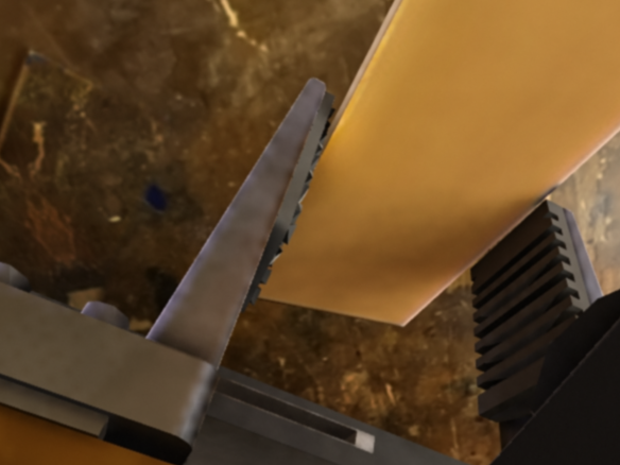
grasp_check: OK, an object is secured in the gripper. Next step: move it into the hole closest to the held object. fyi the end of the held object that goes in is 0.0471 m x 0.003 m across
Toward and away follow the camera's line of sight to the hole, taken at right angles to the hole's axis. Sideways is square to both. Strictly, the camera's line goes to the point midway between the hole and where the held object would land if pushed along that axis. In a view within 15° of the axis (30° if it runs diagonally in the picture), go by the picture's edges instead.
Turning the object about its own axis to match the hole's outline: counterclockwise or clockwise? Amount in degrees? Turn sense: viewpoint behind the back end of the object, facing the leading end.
15.4 deg clockwise
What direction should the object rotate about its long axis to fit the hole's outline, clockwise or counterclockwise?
clockwise
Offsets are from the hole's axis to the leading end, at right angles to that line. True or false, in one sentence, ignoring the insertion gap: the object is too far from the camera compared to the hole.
True, it is too far from the camera.
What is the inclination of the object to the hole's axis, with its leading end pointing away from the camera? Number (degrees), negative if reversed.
0.2
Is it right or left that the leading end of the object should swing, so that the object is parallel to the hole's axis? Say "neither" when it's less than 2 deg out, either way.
neither
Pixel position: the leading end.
(329, 308)
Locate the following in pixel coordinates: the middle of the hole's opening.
(280, 408)
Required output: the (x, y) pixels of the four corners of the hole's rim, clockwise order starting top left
(203, 370), (357, 431), (355, 444), (197, 383)
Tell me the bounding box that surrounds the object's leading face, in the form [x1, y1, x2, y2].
[247, 288, 402, 327]
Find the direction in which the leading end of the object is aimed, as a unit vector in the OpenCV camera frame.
[-0.39, 0.57, 0.72]
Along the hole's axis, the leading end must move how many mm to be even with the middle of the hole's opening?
23.8 mm
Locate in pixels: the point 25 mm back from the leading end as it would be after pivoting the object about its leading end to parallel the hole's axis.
(372, 253)
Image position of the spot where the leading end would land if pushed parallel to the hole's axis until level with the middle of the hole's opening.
(298, 348)
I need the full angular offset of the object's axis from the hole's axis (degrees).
0.6
